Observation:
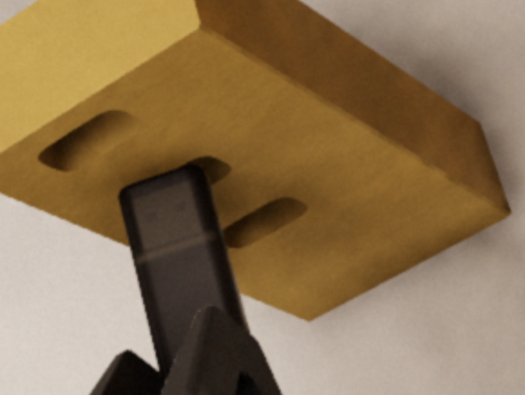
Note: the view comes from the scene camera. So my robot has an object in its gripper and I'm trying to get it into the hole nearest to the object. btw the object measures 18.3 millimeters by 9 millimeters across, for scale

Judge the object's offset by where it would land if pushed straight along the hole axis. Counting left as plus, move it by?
-3.6 mm

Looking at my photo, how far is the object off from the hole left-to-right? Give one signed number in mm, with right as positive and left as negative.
-3.6 mm

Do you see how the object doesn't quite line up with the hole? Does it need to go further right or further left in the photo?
It needs to go further right.

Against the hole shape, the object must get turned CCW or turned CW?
CCW

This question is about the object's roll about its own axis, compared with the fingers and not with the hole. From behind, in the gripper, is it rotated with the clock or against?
with

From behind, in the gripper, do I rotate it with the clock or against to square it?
against

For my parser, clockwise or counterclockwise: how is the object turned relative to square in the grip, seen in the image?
clockwise

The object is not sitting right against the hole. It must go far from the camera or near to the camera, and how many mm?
Far from the camera, by 5.2 mm.

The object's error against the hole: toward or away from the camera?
Toward
